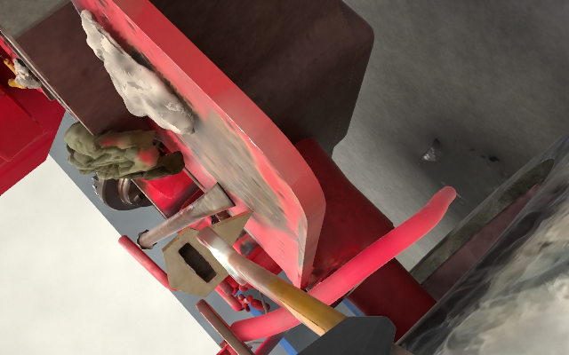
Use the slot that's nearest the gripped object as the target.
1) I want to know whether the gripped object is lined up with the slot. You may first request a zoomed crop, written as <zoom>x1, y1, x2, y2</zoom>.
<zoom>150, 150, 320, 320</zoom>
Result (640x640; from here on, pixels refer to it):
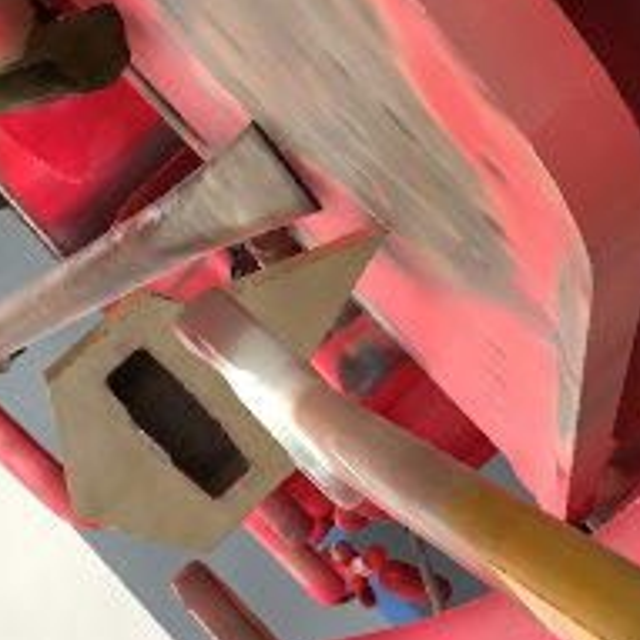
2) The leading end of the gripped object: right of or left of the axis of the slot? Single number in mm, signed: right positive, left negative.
-5.9
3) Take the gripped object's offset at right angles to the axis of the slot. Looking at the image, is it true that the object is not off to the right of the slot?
Yes
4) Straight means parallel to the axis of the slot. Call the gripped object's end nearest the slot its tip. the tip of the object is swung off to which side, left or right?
left
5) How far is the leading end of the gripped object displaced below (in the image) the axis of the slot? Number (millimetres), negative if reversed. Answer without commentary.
-25.8
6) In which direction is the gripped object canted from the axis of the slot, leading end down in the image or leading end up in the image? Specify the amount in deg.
Up, 3 degrees
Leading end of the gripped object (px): (258, 383)
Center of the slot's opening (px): (177, 423)
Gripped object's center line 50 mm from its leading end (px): (345, 439)
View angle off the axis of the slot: 7 degrees
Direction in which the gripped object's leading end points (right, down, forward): [-0.32, 0.00, 0.95]
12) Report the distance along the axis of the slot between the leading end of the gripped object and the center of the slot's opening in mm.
Can't tell exactly when looking along the axis: roughly 174 to 227 mm. A side view would settle it.
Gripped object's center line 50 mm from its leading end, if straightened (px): (307, 415)
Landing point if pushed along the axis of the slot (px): (154, 316)
